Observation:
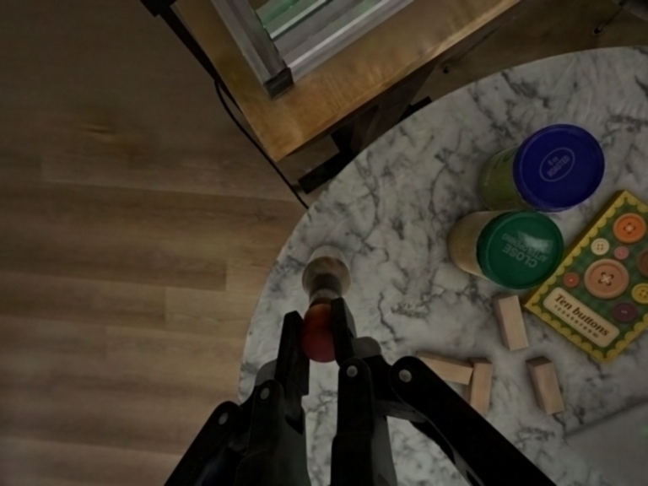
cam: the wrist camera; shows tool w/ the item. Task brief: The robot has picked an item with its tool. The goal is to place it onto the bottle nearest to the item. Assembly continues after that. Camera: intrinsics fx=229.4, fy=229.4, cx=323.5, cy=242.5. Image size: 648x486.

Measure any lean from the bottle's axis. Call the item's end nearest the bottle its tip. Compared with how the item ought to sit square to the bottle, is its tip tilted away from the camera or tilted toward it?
Toward it
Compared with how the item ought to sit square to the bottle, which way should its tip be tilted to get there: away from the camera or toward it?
Away from the camera
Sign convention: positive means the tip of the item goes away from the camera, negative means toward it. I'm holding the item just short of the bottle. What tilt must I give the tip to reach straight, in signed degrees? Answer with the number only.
16
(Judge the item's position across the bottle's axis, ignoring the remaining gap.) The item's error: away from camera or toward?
Away from the camera.
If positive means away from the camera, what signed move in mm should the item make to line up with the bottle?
-1.6 mm
